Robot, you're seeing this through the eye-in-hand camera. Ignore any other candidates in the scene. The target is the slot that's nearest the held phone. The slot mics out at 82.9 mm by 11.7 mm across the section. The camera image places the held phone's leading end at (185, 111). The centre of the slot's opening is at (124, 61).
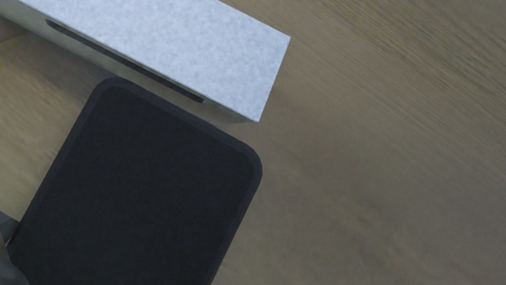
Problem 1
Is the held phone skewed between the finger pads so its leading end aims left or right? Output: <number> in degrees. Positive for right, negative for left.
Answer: -1
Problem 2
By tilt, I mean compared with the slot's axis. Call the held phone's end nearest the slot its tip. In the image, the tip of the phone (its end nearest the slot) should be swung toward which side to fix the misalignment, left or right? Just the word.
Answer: left
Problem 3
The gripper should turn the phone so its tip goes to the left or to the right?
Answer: So the tip goes to the left.
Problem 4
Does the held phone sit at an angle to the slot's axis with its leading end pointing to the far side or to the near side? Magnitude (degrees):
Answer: 9° to the near side
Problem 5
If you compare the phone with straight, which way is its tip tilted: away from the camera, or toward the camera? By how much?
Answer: Toward the camera, 9 degrees
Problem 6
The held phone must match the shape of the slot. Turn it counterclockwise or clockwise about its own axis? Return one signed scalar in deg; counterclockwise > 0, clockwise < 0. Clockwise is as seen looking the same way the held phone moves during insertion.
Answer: -4
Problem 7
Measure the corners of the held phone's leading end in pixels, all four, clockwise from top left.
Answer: (117, 73), (259, 151), (252, 147), (119, 75)
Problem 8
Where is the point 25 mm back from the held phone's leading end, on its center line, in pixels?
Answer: (159, 161)
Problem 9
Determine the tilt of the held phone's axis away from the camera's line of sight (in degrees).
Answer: 88
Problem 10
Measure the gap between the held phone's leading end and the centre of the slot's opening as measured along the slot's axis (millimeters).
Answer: 8.0
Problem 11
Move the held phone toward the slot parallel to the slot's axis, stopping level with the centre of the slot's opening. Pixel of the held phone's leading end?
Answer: (192, 95)
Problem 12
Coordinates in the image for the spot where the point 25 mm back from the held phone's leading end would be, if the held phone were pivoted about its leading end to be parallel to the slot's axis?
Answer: (162, 163)
